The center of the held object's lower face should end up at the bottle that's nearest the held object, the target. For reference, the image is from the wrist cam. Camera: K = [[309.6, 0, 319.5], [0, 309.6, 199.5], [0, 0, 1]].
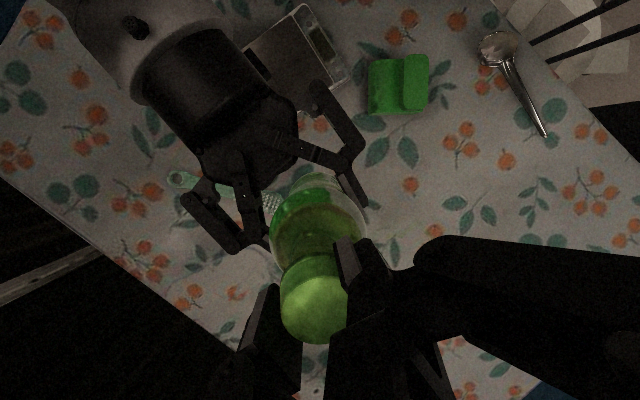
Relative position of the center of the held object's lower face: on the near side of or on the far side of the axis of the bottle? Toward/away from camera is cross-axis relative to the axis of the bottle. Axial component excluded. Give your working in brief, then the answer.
Leading end at [318, 284], bottle at [317, 272]
Gap along the axis ≈ 18.3 mm
Pushed straight on, it lands at [318, 267]
Its miss has a component of 5.3 px to the near side
Scale that way ≈ 2.06 px/mm
Offset = 5.3 / 2.06 = 2.6 mm
Final answer: Near side
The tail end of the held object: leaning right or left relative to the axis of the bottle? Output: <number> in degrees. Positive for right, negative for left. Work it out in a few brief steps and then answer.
Leading end at [318, 284]
10 mm back along its center line: [321, 300]
If it were straight, that would be at [317, 296]
The difference has a component of 3.2 px right
At about 2.7 px/mm, that's 3.2 / 2.7 = 1.2 mm
Its tail end leans asin(1.2 / 10) = 7° that way, so its leading end points left
Final answer: 7
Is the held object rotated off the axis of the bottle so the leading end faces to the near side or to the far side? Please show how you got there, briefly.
If it were straight, the held object would be seen about 25° from end-on
It's seen about 36° from end-on
Its tail end leans 36 - 25 = 11° to the far side, so its leading end points to the near side
Final answer: Near side
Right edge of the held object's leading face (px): [355, 282]
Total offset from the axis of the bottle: 2.6 mm
